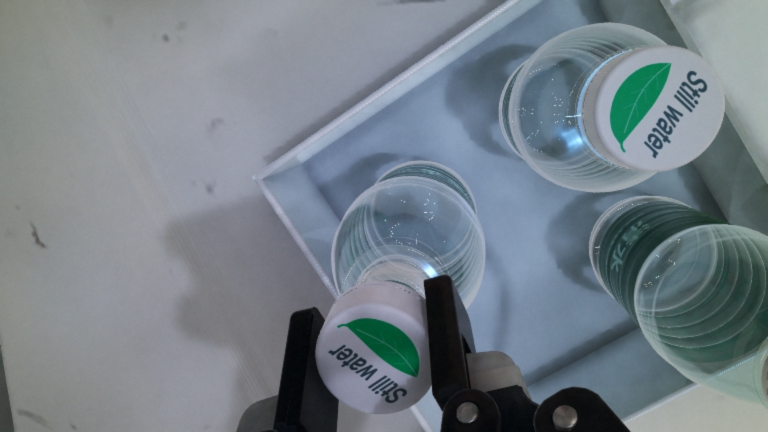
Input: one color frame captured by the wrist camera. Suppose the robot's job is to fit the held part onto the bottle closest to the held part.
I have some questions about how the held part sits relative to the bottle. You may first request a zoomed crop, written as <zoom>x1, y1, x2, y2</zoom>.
<zoom>300, 230, 480, 410</zoom>
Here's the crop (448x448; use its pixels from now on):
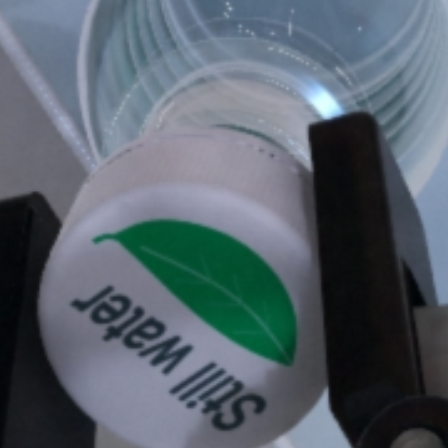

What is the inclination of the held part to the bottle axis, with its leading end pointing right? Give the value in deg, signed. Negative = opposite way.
0

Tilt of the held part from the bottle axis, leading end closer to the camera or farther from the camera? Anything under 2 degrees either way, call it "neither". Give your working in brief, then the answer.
If it were straight, the held part would be seen about 23° from end-on
It's seen about 28° from end-on
Its rear end leans 28 - 23 = 5° farther from the camera, so its leading end points closer to the camera
So: Closer

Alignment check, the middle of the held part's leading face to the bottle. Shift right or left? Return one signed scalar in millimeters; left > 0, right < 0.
-0.3

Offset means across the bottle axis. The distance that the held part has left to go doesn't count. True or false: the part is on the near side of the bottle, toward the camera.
False

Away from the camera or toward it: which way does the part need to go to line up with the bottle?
toward
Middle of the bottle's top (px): (223, 216)
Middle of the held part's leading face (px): (207, 260)
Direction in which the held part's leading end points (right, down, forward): [0.14, -0.26, 0.96]
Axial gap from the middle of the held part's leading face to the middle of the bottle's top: 4.4 mm
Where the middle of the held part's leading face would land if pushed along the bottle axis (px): (211, 246)
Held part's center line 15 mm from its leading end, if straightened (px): (190, 315)
